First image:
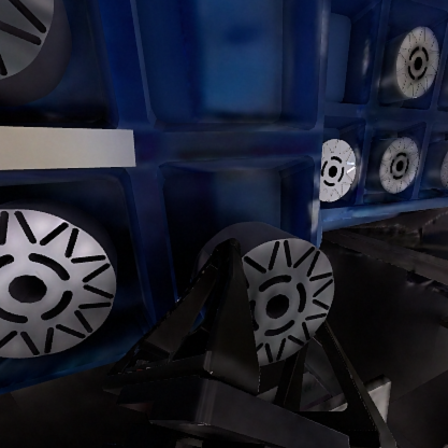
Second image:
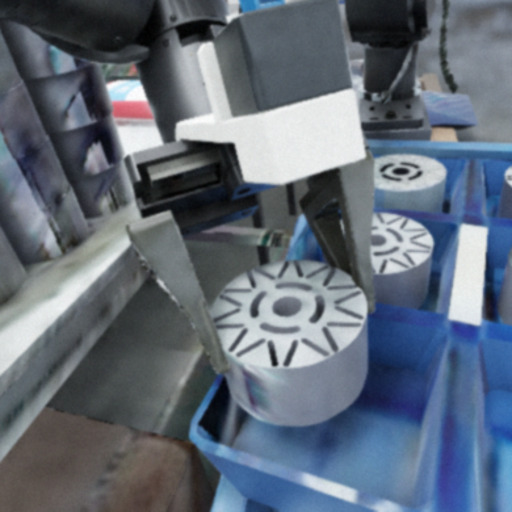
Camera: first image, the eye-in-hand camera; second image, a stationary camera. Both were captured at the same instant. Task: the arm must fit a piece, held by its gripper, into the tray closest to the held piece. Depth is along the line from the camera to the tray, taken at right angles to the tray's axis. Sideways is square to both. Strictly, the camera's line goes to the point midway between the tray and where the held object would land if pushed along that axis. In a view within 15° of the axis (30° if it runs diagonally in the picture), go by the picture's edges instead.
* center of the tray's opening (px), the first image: [247, 247]
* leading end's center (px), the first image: [246, 277]
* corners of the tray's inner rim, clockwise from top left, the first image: [153, 162], [315, 154], [307, 302], [180, 338]
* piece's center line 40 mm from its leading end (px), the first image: [277, 306]
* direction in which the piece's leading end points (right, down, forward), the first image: [-0.39, -0.33, 0.86]
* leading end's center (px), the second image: [295, 363]
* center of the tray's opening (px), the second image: [329, 379]
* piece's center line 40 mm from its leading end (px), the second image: [287, 307]
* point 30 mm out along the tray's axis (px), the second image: [327, 338]
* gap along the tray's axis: 3.1 mm
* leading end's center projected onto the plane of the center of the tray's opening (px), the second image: [296, 366]
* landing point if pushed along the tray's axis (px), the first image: [244, 275]

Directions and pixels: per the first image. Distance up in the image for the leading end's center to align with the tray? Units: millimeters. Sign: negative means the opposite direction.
15.5

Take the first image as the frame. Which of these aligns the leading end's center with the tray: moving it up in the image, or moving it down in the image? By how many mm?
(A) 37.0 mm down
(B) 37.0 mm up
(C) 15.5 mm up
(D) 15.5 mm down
C

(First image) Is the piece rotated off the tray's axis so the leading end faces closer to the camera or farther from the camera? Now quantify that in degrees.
closer, 1°

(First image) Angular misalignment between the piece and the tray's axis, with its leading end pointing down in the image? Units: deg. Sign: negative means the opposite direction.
-1

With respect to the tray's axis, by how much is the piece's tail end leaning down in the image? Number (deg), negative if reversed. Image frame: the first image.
1

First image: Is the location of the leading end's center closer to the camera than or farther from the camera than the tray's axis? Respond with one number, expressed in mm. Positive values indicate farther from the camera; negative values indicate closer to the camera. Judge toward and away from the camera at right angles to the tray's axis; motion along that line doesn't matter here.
11.7

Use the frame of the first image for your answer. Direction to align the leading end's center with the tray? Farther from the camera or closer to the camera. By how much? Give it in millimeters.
closer, 11.7 mm

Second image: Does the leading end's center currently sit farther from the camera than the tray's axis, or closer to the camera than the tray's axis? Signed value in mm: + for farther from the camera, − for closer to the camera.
9.5

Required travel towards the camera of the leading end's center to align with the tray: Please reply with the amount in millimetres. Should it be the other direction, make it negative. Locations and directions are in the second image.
9.5
